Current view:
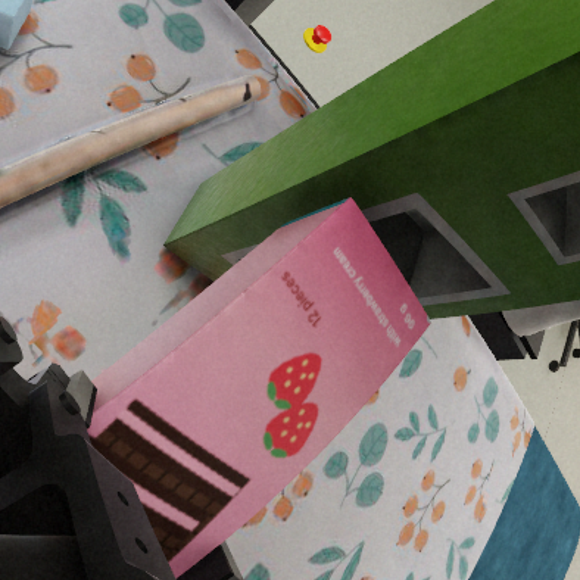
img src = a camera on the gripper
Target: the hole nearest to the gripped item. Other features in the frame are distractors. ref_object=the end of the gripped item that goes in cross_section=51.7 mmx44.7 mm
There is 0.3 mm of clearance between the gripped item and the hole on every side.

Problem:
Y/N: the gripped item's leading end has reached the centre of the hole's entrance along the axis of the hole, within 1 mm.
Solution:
no
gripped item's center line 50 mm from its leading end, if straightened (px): [302, 399]
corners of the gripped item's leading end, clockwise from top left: [285, 222], [352, 193], [434, 320], [355, 324]
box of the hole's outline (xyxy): [327, 207, 492, 300]
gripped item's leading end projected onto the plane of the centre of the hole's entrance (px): [367, 233]

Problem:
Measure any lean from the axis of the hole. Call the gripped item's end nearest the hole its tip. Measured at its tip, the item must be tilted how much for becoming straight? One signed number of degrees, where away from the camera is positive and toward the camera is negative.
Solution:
-9°

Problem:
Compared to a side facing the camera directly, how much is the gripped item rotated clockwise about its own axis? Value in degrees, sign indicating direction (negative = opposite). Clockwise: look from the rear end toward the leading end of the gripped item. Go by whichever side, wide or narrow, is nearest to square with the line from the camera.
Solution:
20

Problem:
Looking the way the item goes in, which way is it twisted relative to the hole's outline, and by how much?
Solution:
Counterclockwise, 5°

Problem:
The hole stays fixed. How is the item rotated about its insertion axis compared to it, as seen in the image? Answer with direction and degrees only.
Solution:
counterclockwise 5 degrees

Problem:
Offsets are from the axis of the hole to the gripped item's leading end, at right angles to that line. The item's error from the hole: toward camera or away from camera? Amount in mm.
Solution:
Toward camera, 10 mm.

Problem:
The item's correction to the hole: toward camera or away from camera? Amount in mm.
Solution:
Away from camera, 10 mm.
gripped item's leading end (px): [355, 268]

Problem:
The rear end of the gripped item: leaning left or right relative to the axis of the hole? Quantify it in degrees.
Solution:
left, 20°
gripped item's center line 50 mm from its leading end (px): [255, 363]
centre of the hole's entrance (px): [410, 261]
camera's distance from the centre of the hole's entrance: 18.4 cm
